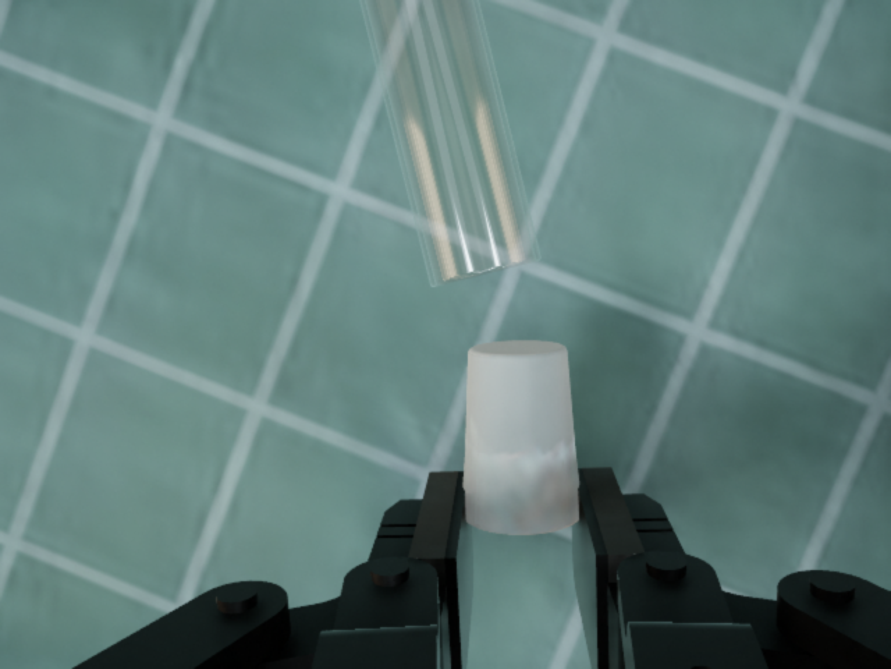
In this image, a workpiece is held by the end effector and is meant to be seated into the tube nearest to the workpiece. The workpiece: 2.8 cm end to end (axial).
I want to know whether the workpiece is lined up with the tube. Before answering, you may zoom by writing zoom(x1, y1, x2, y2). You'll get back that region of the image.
zoom(310, 200, 750, 640)
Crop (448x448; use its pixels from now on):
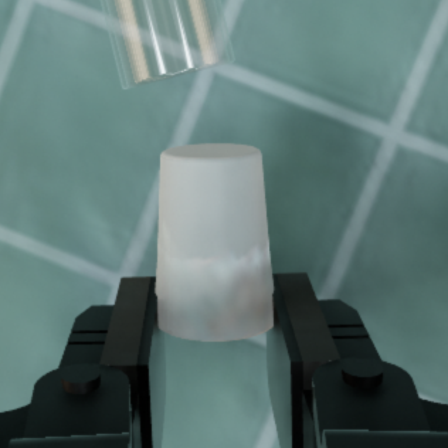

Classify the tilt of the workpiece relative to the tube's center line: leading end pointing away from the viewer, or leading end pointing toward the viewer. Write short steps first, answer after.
If it were straight, the workpiece would be seen about 95° from end-on
It's seen about 99° from end-on
Its tail end leans 99 - 95 = 4° away from the viewer, so its leading end points toward the viewer
=> Toward

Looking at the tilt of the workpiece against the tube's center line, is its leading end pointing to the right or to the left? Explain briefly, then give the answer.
Leading end at (210, 149)
20 mm back along its center line: (213, 273)
If it were straight, that would be at (240, 271)
The difference has a component of 26.2 px to the left
At about 6.27 px/mm, that's 26.2 / 6.27 = 4.2 mm
Its tail end leans asin(4.2 / 20) = 12° that way, so its leading end points to the right
=> Right

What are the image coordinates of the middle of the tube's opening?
(178, 75)

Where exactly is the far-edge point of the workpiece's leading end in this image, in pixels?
(209, 142)

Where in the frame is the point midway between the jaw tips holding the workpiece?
(216, 345)

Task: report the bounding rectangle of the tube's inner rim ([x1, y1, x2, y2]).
[127, 62, 230, 87]

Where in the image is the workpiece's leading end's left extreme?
(159, 151)

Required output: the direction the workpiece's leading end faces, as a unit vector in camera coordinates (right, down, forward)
[-0.04, -0.99, -0.13]

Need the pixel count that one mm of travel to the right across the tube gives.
5.9

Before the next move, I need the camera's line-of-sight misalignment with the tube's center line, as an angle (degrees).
90

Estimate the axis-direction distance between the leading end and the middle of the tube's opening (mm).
12.7

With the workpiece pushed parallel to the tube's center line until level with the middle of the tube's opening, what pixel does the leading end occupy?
(191, 71)
